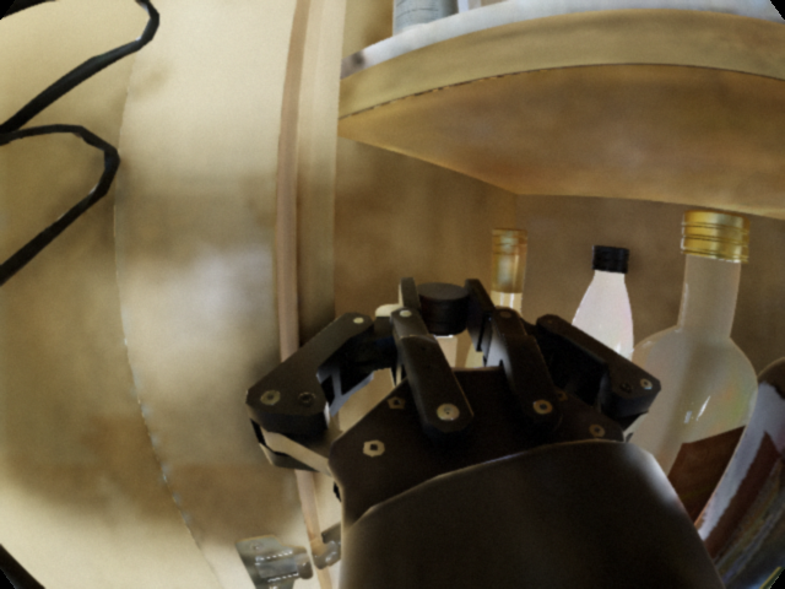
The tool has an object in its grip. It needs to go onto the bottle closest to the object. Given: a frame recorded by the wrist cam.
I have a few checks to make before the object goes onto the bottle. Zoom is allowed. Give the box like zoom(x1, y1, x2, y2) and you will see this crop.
zoom(370, 260, 500, 390)
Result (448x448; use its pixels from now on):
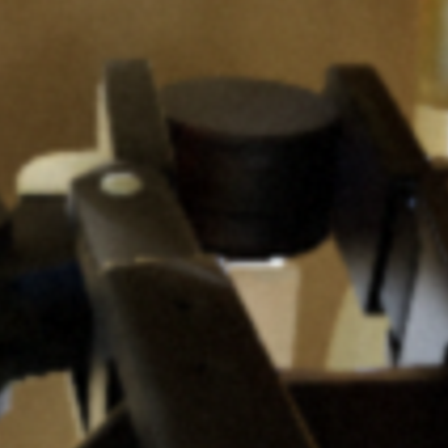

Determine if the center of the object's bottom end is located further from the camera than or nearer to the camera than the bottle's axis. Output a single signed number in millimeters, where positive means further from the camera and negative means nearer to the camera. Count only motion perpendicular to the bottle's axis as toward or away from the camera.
2

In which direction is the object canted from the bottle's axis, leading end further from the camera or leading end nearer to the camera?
further

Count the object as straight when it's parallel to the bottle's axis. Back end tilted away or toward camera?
toward

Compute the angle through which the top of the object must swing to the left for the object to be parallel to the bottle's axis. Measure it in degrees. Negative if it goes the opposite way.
1

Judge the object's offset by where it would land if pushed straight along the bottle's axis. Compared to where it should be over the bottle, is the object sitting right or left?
right

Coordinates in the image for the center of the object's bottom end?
(234, 221)

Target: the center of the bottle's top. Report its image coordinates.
(217, 266)

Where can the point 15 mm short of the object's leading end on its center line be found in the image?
(241, 128)

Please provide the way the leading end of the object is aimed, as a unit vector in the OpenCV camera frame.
[-0.02, 0.95, 0.32]

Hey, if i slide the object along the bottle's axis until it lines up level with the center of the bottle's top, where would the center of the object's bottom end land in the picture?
(232, 263)
